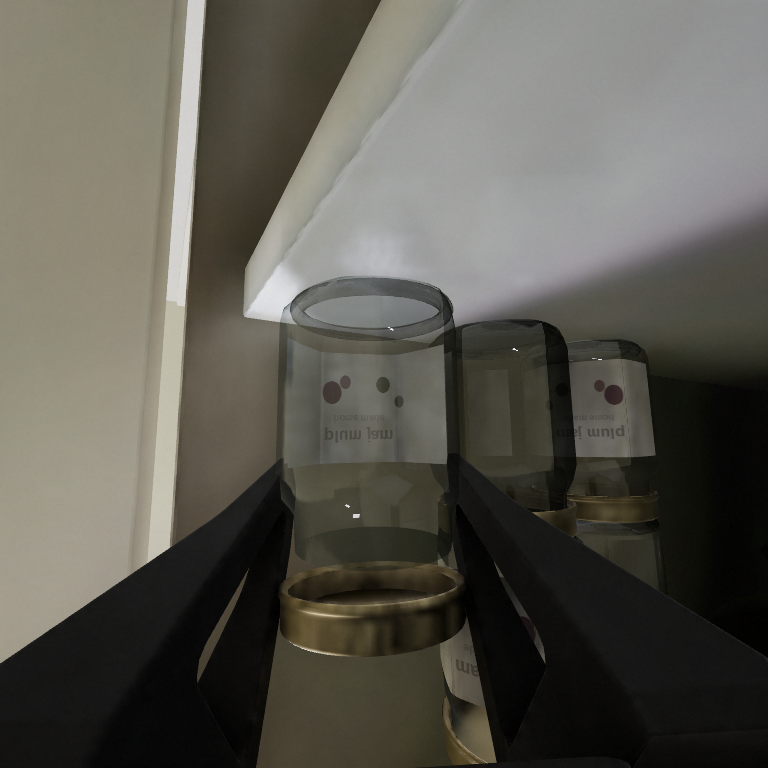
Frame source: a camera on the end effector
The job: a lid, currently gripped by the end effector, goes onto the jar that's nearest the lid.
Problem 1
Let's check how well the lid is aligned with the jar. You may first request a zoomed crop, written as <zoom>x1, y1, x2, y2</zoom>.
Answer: <zoom>200, 410, 520, 730</zoom>
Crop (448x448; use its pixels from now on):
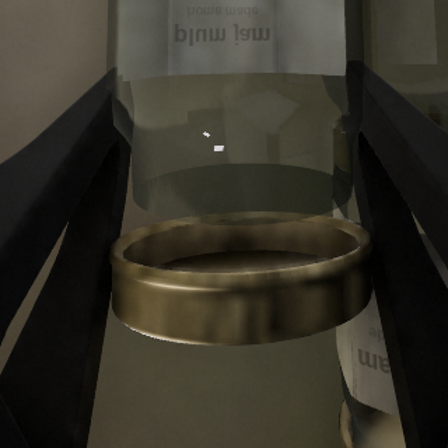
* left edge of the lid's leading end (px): [112, 240]
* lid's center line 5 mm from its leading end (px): [242, 265]
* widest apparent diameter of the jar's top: 219 px
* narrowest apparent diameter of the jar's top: 63 px
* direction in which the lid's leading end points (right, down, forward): [-0.03, -0.97, 0.26]
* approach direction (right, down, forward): [-0.01, -0.99, 0.14]
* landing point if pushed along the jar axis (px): [241, 189]
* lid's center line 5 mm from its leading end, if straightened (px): [241, 263]

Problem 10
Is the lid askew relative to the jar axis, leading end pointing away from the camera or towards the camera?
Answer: away

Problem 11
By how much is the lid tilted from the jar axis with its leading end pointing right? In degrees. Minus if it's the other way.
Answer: -1
